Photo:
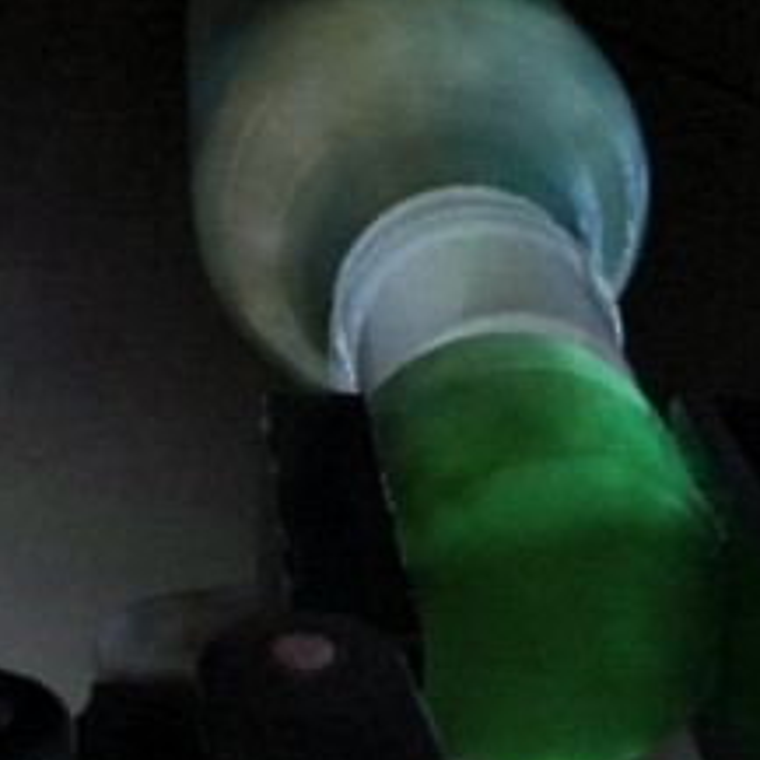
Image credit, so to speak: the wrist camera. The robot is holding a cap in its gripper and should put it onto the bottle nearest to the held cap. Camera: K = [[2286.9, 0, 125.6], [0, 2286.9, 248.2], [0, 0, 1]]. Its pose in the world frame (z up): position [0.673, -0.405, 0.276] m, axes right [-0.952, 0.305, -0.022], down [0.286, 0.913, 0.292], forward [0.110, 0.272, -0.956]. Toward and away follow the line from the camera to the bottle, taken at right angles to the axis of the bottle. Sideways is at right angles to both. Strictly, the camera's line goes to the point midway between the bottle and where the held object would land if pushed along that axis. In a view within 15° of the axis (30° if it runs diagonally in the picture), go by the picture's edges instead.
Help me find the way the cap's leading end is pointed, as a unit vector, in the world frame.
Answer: [0.01, -0.05, -1.00]
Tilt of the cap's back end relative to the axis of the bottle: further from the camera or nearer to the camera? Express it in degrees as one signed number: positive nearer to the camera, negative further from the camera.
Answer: -3
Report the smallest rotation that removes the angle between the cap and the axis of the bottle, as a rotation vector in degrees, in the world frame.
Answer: [3, 1, 0]
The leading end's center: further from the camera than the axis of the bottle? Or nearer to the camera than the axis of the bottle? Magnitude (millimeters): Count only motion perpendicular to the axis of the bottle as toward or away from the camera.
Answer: Further, 2.4 mm
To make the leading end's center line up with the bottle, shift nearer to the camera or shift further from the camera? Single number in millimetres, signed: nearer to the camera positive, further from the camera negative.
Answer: 2.4
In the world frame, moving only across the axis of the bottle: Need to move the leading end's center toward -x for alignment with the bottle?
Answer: Yes
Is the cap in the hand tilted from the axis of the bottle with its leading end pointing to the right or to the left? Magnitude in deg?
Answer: Left, 1°
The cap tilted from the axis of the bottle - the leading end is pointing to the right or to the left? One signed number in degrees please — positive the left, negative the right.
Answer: 1
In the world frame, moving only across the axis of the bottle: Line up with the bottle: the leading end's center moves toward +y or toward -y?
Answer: -y
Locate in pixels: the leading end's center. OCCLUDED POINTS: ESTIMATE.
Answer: (499, 482)
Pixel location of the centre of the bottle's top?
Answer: (511, 442)
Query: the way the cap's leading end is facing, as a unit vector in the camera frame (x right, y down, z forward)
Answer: [-0.01, -0.33, 0.94]
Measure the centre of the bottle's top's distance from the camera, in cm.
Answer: 17.7 cm
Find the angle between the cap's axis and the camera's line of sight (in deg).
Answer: 27°
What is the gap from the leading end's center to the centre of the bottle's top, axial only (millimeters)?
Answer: 1.0 mm
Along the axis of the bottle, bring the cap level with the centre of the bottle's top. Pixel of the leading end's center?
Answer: (497, 477)
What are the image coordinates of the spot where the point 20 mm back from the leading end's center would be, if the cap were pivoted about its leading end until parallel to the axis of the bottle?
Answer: (538, 598)
